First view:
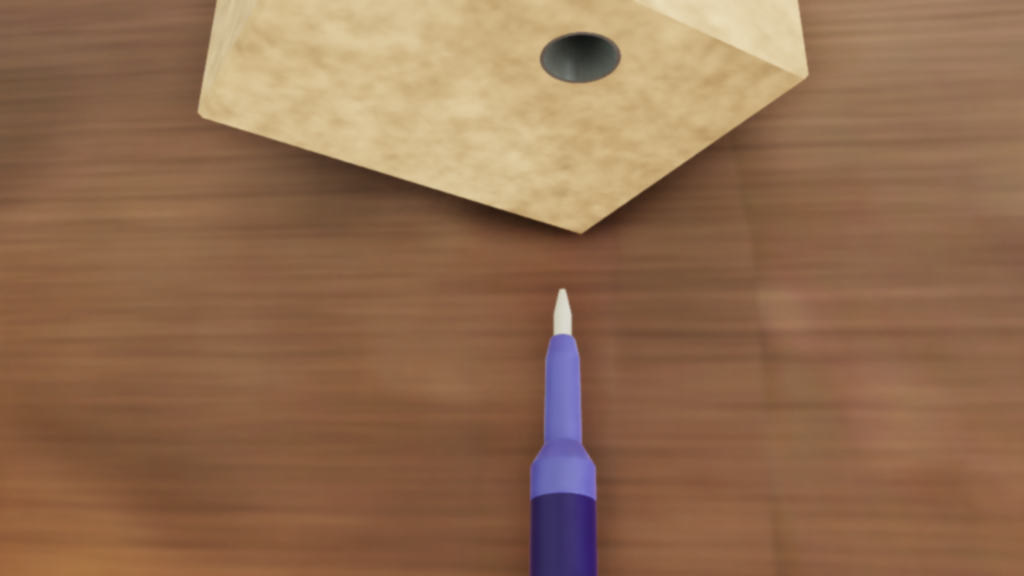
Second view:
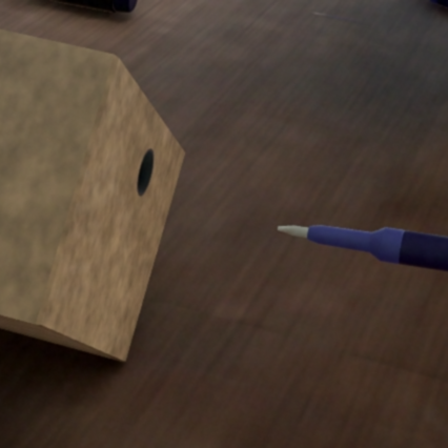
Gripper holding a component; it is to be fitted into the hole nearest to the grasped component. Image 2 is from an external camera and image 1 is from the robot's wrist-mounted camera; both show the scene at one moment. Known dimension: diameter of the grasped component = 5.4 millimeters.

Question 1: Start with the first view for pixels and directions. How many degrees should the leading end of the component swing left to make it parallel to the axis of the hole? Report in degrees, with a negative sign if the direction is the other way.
0
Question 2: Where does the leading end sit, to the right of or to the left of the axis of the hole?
left
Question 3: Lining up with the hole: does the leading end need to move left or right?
right
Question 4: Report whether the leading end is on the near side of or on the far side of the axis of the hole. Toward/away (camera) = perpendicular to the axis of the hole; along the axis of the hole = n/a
far side
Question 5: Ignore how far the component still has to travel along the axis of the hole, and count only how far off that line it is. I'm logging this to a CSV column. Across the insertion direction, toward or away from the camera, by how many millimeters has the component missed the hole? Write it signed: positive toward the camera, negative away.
-3
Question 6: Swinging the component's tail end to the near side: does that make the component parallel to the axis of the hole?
no
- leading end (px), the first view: [562, 290]
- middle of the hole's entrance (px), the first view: [580, 58]
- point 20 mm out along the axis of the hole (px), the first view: [584, 238]
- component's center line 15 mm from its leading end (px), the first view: [562, 445]
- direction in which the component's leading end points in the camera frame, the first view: [0.02, -0.86, 0.51]
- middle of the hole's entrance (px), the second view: [145, 172]
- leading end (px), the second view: [278, 228]
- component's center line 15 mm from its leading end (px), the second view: [370, 242]
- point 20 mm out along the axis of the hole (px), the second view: [262, 200]
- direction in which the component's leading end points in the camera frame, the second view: [-0.95, -0.17, 0.26]
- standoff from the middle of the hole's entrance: 24 mm
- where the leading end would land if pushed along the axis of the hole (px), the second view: [139, 194]
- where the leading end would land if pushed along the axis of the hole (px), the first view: [559, 78]
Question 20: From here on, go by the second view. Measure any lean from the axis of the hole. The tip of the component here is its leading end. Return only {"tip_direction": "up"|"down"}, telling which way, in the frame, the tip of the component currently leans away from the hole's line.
{"tip_direction": "down"}
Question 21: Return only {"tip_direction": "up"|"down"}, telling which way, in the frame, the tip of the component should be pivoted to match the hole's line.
{"tip_direction": "up"}
